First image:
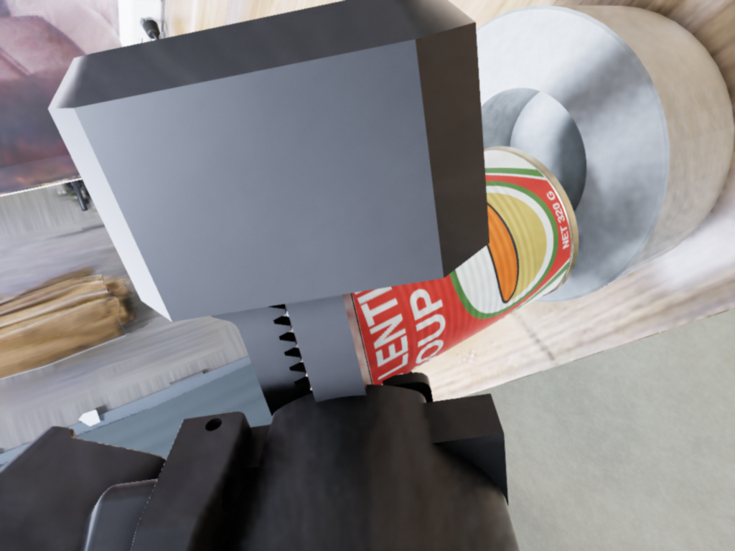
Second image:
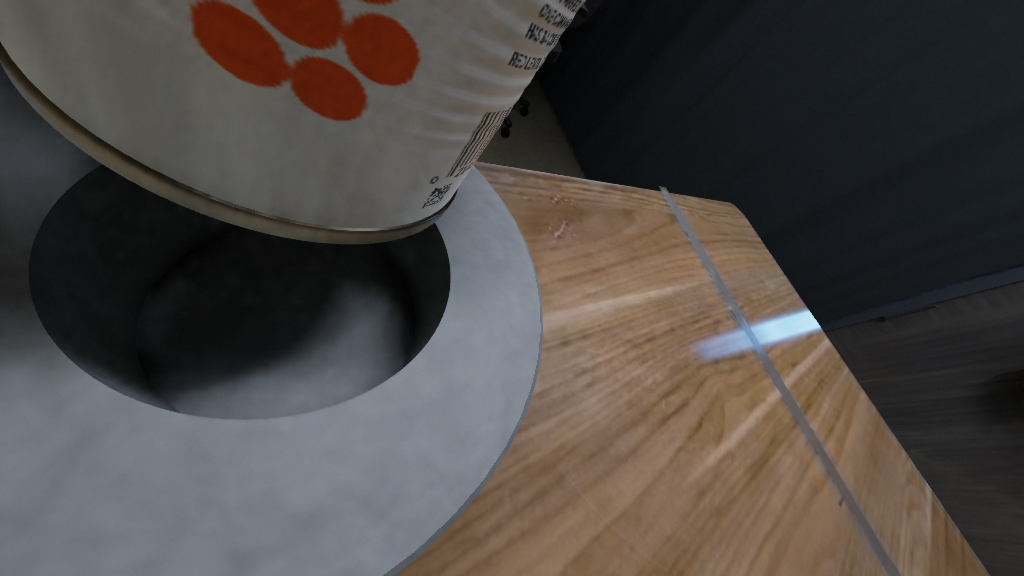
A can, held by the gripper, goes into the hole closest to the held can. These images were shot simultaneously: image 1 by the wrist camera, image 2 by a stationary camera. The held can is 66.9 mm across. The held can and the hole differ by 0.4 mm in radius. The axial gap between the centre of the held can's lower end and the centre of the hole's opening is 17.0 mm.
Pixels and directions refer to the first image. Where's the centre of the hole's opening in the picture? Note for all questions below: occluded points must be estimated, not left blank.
[516, 167]

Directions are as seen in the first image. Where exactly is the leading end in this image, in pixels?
[511, 223]

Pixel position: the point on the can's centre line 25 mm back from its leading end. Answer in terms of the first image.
[467, 244]

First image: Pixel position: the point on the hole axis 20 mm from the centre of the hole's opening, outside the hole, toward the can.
[486, 175]

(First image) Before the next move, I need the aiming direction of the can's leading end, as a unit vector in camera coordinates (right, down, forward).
[0.84, -0.38, 0.40]

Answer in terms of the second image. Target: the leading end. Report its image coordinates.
[306, 110]

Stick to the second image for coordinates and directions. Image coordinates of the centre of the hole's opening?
[300, 250]

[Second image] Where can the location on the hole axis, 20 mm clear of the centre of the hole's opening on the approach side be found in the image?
[297, 187]

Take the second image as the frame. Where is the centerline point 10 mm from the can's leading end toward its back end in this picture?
[315, 63]

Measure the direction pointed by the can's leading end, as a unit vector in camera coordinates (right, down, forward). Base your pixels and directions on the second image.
[-0.59, 0.49, 0.64]

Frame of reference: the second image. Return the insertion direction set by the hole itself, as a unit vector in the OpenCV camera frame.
[-0.50, 0.44, 0.75]

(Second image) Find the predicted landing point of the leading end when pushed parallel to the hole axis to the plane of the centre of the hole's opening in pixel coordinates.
[307, 170]

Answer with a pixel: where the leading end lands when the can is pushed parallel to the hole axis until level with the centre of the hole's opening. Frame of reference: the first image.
[536, 214]

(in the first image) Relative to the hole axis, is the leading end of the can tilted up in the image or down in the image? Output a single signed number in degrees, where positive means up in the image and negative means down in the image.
5

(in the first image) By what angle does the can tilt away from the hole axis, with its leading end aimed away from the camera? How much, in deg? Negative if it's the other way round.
-7

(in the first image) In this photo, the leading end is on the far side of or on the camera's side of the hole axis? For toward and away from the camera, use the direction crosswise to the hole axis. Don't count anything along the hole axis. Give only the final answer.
camera's side

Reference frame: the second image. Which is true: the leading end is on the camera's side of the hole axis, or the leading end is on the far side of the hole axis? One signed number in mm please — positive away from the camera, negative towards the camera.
23.0
